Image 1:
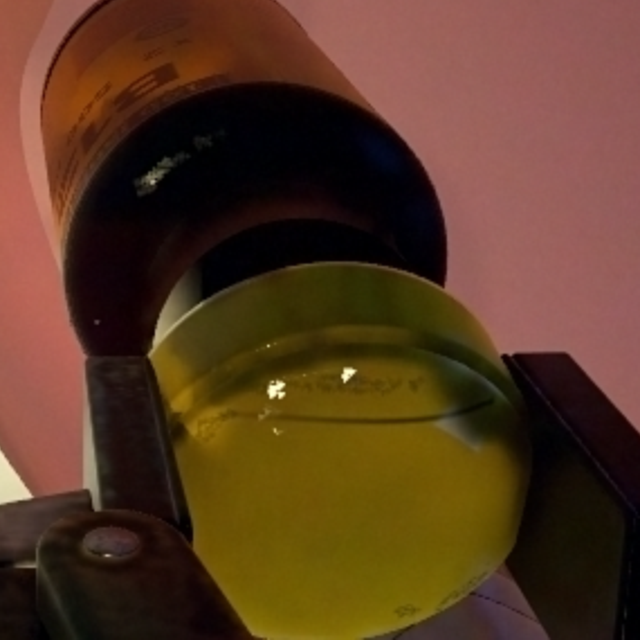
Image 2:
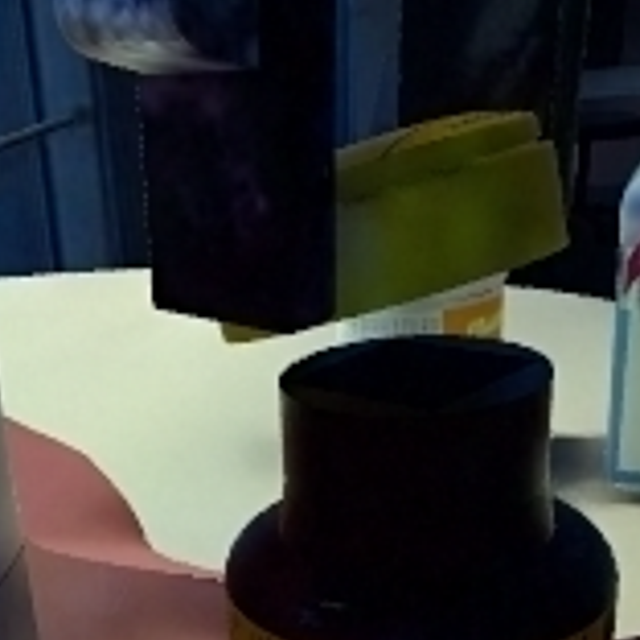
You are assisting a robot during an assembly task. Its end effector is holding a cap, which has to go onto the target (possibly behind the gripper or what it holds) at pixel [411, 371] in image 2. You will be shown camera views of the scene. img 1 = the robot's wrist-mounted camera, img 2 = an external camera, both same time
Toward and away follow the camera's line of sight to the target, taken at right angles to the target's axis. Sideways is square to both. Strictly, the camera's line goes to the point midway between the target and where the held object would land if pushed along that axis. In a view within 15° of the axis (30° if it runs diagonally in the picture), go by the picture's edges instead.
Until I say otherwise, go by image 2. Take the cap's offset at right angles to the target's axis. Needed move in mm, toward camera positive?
1.4 mm
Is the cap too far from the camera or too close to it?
Too far from the camera, by 1.4 mm.
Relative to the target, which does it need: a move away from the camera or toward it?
toward
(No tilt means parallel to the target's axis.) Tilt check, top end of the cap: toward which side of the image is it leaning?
Left
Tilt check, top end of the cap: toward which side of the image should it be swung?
Right
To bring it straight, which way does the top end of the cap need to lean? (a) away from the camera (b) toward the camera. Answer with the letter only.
b
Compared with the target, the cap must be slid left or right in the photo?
Right
